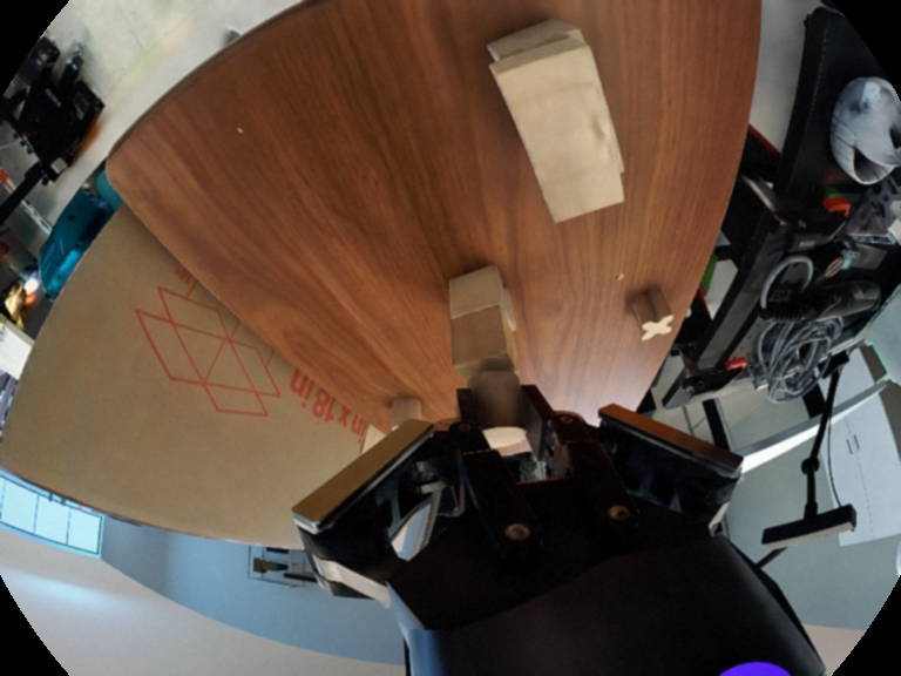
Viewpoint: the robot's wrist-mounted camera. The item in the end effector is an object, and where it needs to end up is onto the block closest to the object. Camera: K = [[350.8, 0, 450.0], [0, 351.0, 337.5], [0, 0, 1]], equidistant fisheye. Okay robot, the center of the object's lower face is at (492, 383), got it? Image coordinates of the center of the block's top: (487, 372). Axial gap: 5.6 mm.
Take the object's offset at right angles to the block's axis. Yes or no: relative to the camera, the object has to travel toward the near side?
Yes
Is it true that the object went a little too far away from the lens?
Yes
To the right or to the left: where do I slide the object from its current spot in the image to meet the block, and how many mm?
To the left, 2 mm
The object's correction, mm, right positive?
-2 mm
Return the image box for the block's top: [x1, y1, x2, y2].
[451, 352, 521, 389]
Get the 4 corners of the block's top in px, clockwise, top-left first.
(451, 366), (507, 352), (521, 377), (471, 389)
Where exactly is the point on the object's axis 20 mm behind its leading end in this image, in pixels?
(497, 419)
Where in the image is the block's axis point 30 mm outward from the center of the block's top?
(494, 427)
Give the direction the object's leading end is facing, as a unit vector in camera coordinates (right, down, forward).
[-0.05, -0.80, 0.60]
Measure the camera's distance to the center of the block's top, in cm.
18.3 cm
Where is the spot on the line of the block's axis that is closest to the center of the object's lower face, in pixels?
(489, 382)
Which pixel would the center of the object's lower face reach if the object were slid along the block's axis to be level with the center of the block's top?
(491, 374)
